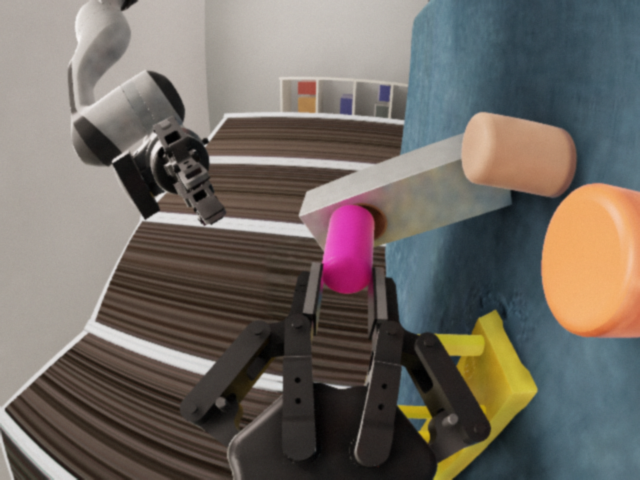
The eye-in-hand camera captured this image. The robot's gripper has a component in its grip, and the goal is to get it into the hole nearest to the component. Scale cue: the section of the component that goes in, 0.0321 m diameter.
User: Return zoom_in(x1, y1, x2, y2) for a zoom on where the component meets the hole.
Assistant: zoom_in(280, 180, 410, 310)
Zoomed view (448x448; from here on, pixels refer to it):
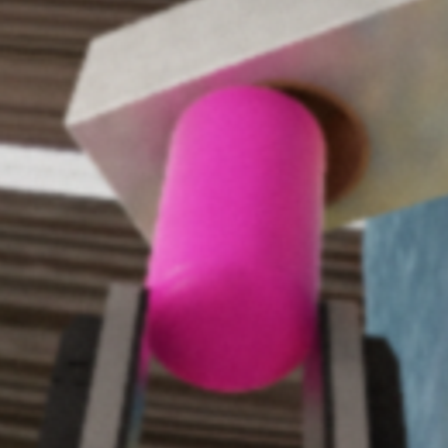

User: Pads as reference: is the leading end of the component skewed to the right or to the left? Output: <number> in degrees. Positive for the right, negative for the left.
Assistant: 2

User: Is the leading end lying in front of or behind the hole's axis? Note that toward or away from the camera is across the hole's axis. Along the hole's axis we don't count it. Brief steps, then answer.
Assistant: Leading end at (248, 150), hole at (282, 152)
Gap along the axis ≈ 2.3 mm
Pushed straight in, it lands at (248, 143)
Its miss has a component of 6.1 px toward the viewer
Scale that way ≈ 3.75 px/mm
Offset = 6.1 / 3.75 = 1.6 mm
So: In front

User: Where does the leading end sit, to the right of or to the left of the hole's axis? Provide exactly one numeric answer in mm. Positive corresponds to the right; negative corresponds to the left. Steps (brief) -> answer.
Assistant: Leading end at (248, 150), hole at (282, 152)
Gap along the axis ≈ 2.3 mm
Pushed straight in, it lands at (248, 143)
Its miss has a component of 34.7 px to the left
Scale that way ≈ 4.79 px/mm
Offset = 34.7 / 4.79 = 7.2 mm
So: -7.2

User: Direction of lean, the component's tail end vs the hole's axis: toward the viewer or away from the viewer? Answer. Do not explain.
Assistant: Toward
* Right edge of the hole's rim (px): (362, 158)
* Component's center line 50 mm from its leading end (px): (234, 321)
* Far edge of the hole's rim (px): (277, 211)
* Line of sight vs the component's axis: 35°
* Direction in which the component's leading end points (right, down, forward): [0.13, -0.61, 0.78]
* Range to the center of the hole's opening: 20.7 cm
